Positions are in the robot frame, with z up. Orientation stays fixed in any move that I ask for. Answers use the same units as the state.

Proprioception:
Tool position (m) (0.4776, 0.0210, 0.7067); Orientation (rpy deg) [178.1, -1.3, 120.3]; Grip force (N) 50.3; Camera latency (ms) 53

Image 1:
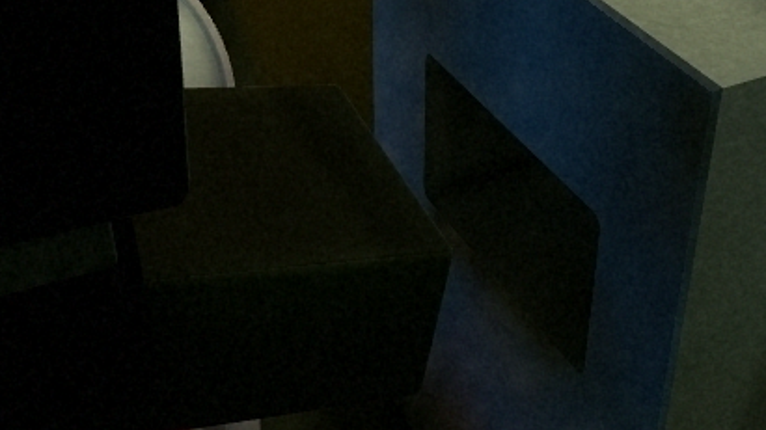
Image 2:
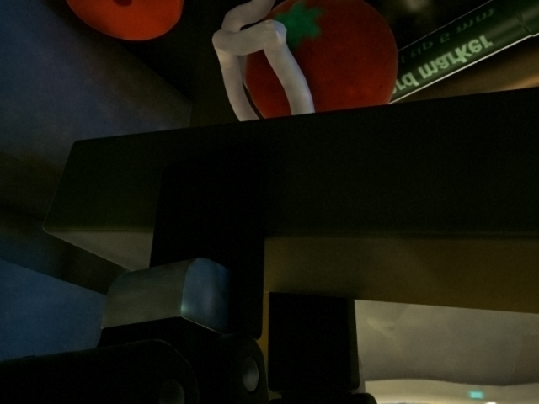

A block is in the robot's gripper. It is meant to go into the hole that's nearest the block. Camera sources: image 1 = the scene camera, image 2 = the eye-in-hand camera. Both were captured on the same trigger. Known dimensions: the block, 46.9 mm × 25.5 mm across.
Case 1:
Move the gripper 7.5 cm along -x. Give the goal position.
(0.4026, 0.0210, 0.7067)
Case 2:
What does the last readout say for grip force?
50.3 N
